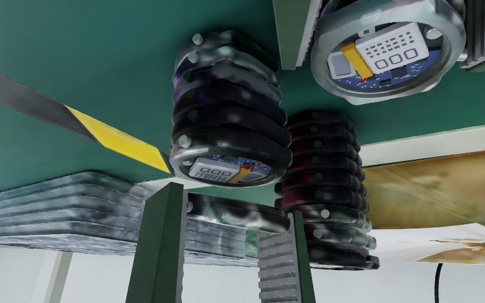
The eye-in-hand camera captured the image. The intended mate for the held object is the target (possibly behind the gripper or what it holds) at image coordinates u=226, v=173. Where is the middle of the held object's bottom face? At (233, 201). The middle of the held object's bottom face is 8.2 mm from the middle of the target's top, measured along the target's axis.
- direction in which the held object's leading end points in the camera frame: [0.18, -0.96, 0.20]
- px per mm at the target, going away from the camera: 0.8
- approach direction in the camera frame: [0.07, -0.92, 0.38]
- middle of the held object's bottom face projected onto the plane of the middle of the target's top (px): (234, 182)
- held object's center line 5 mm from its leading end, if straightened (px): (231, 213)
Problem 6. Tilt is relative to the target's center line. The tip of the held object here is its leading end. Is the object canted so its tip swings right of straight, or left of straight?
Right
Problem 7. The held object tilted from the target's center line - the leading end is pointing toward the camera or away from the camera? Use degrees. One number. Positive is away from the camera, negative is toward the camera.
-11
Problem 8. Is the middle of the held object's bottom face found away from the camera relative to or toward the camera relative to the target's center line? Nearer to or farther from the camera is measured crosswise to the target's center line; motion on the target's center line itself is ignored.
away
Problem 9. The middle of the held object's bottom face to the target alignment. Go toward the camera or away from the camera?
toward
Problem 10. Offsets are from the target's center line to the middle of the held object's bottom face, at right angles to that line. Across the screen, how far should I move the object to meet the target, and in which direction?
4 mm to the left
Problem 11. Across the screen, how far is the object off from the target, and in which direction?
4 mm to the right
